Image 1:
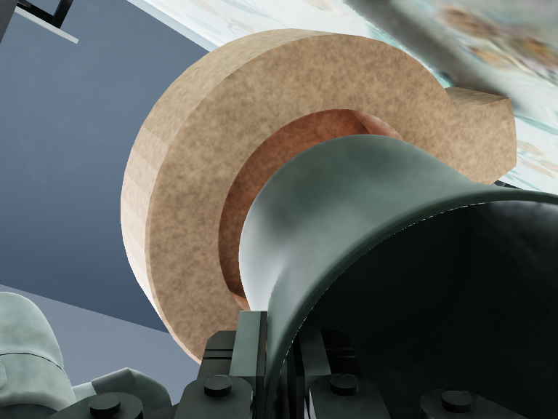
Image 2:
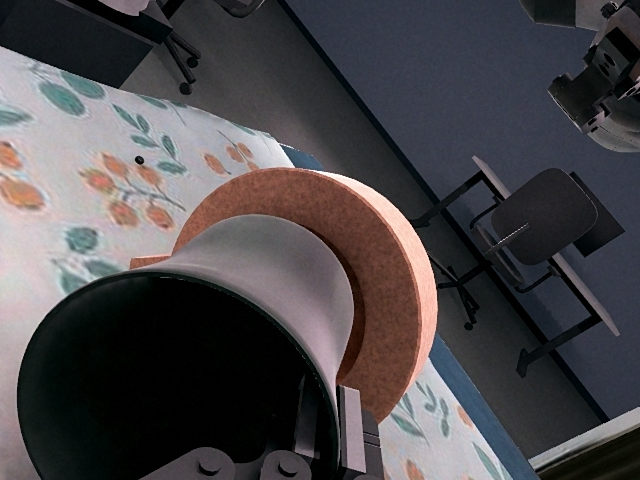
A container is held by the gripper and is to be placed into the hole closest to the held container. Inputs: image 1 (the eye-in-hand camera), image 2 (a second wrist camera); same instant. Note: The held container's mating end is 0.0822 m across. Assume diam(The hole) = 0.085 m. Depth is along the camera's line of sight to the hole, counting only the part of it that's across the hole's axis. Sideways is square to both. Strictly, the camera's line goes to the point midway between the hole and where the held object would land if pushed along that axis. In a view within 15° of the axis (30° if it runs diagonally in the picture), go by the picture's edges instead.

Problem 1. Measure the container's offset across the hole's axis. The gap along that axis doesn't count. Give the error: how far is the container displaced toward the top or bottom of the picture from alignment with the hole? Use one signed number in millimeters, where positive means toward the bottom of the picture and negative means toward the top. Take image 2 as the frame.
-5.8 mm

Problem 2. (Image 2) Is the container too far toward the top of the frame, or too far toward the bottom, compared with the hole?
Too far toward the top

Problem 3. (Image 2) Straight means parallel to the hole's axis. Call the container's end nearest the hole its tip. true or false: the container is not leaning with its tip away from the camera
false

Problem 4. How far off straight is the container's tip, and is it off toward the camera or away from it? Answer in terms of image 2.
10.3°, away from the camera

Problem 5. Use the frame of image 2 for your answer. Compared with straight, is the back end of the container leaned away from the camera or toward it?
Toward the camera

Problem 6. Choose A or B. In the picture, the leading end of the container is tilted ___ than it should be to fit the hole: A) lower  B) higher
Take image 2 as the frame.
B
